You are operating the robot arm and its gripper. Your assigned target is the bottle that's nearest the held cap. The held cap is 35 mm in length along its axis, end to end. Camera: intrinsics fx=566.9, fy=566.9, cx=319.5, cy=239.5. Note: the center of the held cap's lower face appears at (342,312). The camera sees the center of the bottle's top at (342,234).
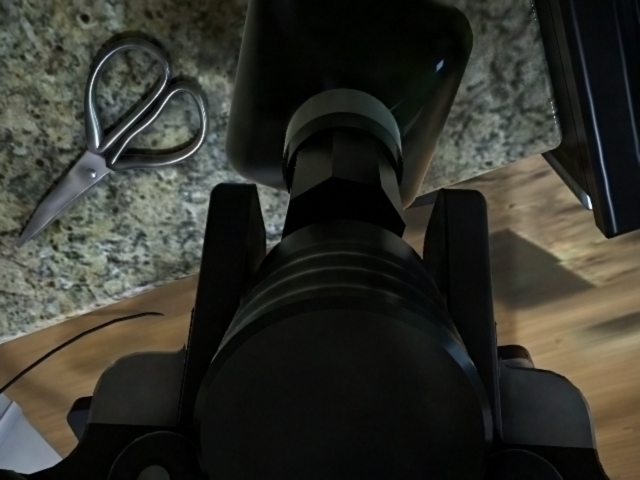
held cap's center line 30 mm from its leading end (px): (342,413)
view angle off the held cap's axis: 21 degrees
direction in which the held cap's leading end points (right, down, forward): [0.04, -0.25, 0.97]
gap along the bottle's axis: 26 mm
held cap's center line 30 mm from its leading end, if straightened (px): (343,470)
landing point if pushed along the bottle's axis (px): (342,233)

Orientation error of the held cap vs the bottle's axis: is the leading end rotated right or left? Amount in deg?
0 degrees

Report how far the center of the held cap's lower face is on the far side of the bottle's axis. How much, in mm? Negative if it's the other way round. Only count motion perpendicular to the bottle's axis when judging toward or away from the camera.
0

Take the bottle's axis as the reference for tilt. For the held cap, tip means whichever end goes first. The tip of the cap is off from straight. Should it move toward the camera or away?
toward

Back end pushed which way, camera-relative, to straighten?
Away from the camera.
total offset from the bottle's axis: 0 mm
